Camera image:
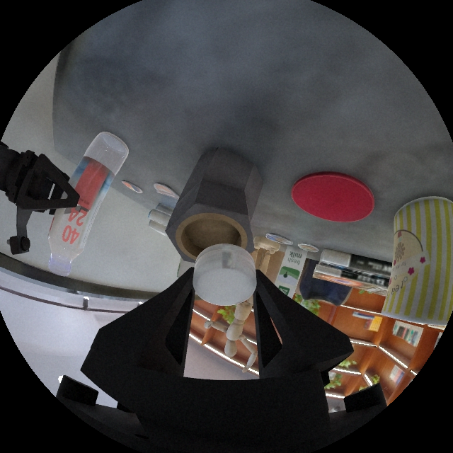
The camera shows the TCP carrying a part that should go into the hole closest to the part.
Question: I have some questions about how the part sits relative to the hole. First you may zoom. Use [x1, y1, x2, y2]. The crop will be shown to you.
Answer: [150, 180, 300, 330]
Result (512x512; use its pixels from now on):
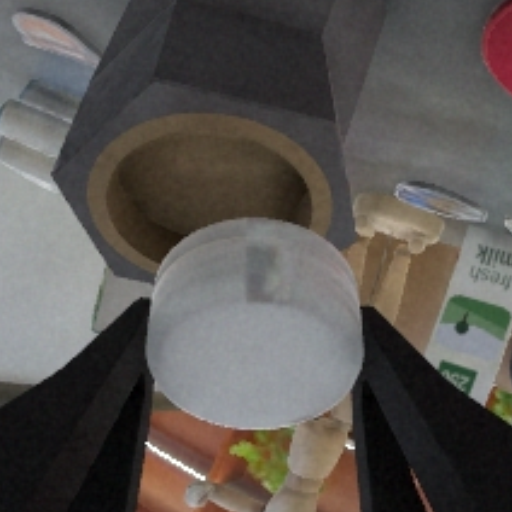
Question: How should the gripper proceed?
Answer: Swing the part's back end 14° away from the viewer, pivoting on its leading end. Move the part 11.0 mm to the left and 6.1 mm toward the viewer. Then slide it straight in.
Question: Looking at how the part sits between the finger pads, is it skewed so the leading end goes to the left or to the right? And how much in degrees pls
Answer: 0°
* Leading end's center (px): [255, 299]
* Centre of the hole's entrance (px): [208, 212]
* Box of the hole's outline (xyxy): [106, 130, 312, 276]
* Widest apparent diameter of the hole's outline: 207 px
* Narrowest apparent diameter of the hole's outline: 144 px
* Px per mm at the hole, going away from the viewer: 3.1
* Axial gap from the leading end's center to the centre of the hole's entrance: 18.0 mm
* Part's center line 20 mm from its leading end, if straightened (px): [254, 385]
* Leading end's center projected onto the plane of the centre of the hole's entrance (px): [256, 234]
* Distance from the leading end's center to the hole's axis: 12.6 mm
